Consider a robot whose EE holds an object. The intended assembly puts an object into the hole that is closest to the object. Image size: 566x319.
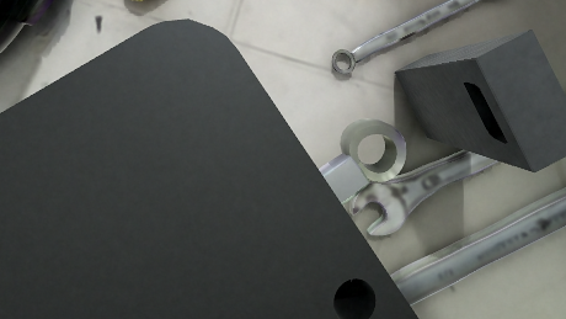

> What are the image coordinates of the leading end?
(398, 132)
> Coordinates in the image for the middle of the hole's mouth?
(484, 111)
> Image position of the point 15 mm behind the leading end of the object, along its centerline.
(366, 155)
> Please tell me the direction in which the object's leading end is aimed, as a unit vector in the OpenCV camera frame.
[0.83, -0.56, 0.07]
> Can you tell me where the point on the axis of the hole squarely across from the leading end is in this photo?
(408, 150)
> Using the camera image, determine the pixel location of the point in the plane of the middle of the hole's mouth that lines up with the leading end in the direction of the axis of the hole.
(473, 94)
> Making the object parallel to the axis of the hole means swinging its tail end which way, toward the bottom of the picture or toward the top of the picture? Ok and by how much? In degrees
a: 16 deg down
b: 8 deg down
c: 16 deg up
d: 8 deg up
d
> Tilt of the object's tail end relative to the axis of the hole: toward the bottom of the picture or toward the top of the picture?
down
